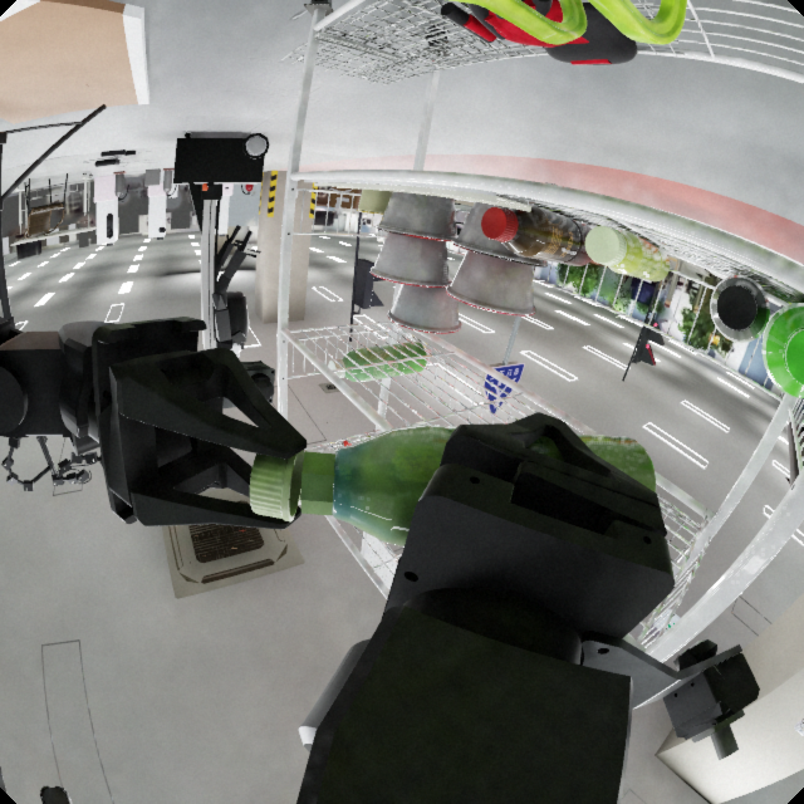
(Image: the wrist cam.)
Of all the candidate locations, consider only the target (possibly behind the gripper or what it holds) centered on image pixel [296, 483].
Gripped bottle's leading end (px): (303, 480)
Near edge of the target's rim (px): (290, 482)
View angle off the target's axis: 80 degrees
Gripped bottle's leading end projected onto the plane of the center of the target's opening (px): (296, 479)
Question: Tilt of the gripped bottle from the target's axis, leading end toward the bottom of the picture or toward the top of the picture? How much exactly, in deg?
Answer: Down, 4 degrees
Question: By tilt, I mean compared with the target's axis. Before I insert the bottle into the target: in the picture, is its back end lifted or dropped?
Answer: Lifted
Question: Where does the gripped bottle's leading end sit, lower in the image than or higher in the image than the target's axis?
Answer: Higher
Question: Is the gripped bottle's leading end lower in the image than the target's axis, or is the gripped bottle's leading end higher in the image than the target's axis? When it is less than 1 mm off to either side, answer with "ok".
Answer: Higher
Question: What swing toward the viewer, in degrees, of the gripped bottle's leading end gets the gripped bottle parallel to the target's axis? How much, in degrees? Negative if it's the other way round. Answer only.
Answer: -4
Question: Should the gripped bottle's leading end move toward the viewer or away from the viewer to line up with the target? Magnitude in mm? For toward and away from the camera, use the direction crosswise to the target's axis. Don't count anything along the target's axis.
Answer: Can't tell exactly from this view: somewhere between 6.0 mm toward and 8.0 mm away. I'd look again from closer, or from another side.
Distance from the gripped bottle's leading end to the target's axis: 2.5 mm
